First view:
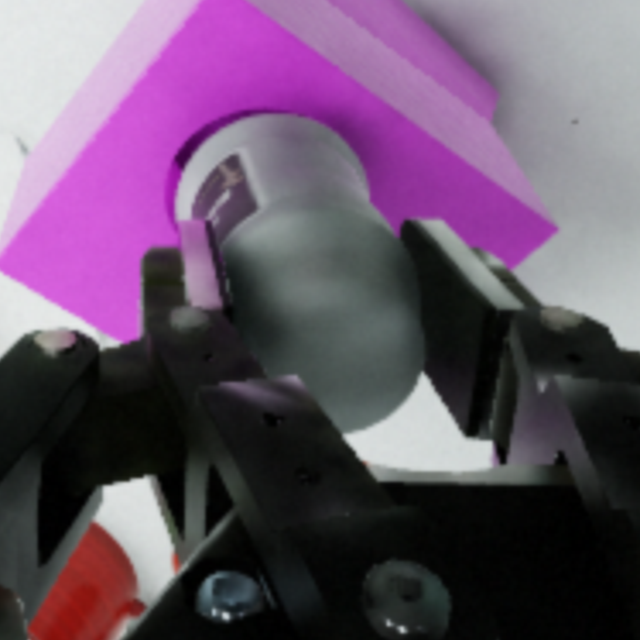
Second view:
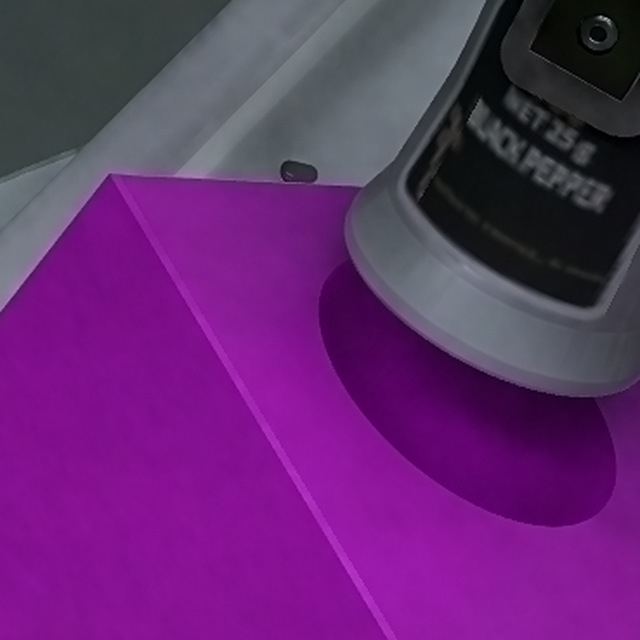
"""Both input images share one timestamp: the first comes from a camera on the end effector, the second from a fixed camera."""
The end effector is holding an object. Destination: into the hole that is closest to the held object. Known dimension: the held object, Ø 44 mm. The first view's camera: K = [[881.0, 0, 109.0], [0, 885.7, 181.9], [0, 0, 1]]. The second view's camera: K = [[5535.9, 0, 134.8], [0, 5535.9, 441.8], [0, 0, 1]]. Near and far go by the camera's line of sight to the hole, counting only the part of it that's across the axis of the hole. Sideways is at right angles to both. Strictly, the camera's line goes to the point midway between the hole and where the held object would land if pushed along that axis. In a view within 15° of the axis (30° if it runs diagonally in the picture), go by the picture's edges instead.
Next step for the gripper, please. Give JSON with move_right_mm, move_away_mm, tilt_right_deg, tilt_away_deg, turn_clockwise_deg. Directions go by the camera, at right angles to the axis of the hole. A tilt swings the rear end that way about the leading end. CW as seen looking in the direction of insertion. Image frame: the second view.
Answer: {"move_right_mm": 5.4, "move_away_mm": -0.8, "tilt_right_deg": 11, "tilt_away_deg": -3, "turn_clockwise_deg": 0}
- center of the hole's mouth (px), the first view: (259, 195)
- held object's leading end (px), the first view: (270, 203)
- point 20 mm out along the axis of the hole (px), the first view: (265, 240)
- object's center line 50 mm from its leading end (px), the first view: (313, 306)
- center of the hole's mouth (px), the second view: (469, 387)
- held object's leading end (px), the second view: (494, 295)
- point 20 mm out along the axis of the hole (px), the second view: (556, 287)
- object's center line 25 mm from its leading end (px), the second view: (578, 141)
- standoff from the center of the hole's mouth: 12.7 mm
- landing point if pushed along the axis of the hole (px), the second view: (439, 358)
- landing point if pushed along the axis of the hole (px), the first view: (266, 176)
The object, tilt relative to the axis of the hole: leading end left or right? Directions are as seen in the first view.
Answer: left
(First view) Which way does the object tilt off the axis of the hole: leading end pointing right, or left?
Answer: left
